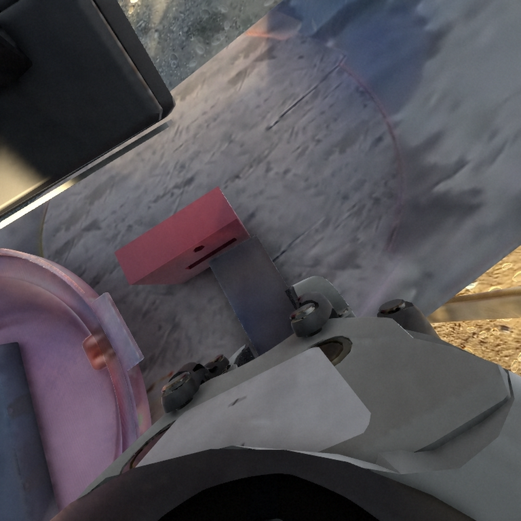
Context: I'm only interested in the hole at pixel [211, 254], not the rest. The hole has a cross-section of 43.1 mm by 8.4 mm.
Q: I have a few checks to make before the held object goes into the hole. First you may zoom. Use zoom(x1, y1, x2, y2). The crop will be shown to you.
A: zoom(110, 190, 320, 400)
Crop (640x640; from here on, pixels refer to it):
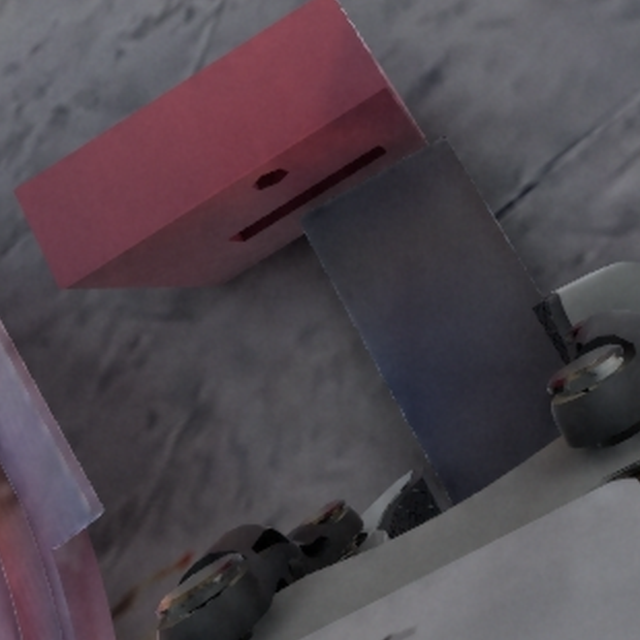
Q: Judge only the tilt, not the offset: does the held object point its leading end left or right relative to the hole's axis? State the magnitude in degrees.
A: Right, 1 degree
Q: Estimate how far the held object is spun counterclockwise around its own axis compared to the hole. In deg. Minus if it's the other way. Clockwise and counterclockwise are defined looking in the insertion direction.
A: -2
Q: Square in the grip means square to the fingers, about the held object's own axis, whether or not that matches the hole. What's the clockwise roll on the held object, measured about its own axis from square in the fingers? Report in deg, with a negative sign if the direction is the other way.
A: 3
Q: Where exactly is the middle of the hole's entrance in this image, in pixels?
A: x=309, y=195
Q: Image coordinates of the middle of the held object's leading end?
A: x=372, y=176
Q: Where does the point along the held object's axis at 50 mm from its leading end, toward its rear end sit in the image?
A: x=472, y=355
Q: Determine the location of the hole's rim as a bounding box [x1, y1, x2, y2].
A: [226, 144, 388, 242]
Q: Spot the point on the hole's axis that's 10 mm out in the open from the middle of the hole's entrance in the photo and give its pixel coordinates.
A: x=328, y=229
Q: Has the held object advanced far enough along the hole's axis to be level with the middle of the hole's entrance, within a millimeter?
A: No
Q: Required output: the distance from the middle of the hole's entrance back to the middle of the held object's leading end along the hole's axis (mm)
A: 3.1 mm
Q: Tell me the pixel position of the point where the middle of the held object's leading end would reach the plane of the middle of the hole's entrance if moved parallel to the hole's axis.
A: x=365, y=166
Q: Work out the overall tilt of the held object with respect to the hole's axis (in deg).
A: 1 degree
